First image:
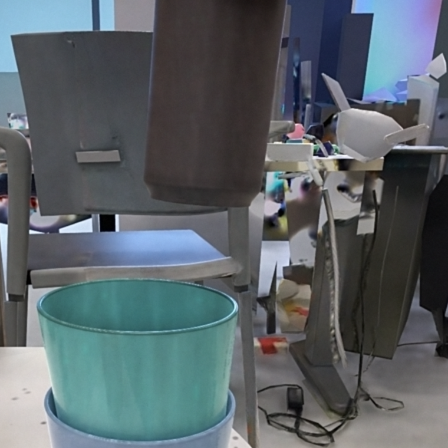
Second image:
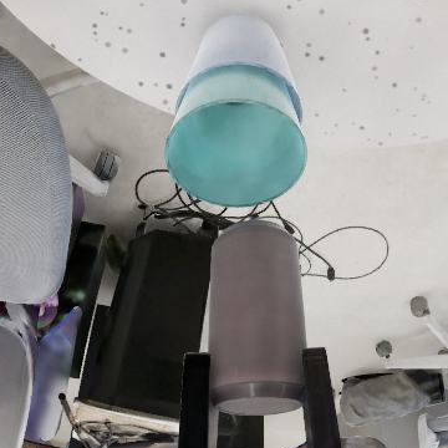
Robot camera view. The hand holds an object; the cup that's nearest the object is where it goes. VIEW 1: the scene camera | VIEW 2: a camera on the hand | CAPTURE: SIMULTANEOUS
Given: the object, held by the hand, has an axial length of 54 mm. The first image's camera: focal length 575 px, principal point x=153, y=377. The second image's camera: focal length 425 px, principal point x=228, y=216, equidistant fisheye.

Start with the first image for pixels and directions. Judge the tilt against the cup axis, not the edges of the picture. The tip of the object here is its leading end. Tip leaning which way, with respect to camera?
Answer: Toward the camera.
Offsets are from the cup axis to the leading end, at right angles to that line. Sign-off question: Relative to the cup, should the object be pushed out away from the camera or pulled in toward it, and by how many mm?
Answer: In toward the camera, 10.0 mm
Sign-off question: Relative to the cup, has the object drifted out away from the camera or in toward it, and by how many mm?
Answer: Out away from the camera, 10.0 mm
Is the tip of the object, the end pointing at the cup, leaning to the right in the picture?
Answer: No
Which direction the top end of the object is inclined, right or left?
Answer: It is inclined to the right.
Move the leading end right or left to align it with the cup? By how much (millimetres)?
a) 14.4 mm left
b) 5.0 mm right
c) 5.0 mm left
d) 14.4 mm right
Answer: a
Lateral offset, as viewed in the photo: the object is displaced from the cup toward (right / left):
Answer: Right
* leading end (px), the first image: x=200, y=201
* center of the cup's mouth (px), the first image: x=138, y=302
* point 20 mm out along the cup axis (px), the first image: x=137, y=216
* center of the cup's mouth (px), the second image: x=235, y=159
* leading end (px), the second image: x=254, y=241
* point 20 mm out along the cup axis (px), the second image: x=235, y=201
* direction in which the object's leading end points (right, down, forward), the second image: [0.01, -0.79, 0.62]
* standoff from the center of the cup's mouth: 22.2 mm
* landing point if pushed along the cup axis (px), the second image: x=253, y=194
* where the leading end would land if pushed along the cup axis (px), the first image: x=197, y=292
